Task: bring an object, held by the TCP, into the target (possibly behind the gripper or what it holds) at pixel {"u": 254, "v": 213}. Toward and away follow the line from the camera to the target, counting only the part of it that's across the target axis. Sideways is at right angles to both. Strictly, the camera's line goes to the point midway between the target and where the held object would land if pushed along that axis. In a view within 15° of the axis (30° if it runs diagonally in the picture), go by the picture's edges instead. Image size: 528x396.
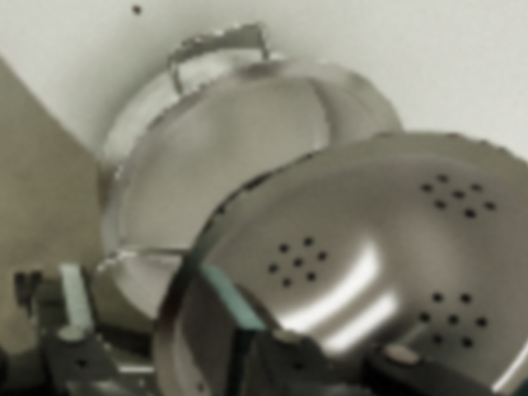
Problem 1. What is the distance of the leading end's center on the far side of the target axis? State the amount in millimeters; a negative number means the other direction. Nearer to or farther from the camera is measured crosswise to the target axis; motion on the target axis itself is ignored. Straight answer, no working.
4
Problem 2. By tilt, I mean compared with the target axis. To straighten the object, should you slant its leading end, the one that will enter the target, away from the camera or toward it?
toward
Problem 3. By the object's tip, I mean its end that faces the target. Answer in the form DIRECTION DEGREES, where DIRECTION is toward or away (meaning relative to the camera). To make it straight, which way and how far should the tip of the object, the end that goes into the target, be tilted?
toward 6
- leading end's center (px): [287, 251]
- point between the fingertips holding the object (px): [131, 299]
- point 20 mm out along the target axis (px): [283, 245]
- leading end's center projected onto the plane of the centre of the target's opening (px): [260, 221]
